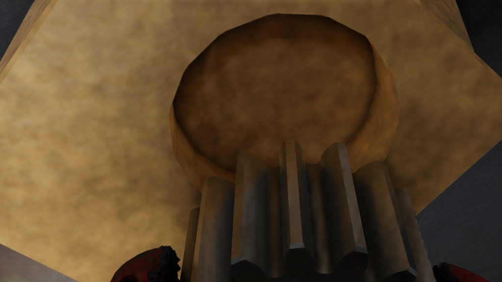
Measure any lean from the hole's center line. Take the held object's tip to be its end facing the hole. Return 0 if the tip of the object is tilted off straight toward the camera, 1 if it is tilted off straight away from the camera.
0
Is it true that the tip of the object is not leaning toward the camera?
No
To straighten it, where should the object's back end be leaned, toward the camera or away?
It should be leaned toward the camera.
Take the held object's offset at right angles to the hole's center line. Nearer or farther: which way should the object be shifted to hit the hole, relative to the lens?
Nearer
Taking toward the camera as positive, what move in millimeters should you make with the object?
18 mm
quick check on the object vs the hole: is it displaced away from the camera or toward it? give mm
away from the camera, 18 mm
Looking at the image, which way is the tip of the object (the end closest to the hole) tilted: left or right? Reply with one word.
right
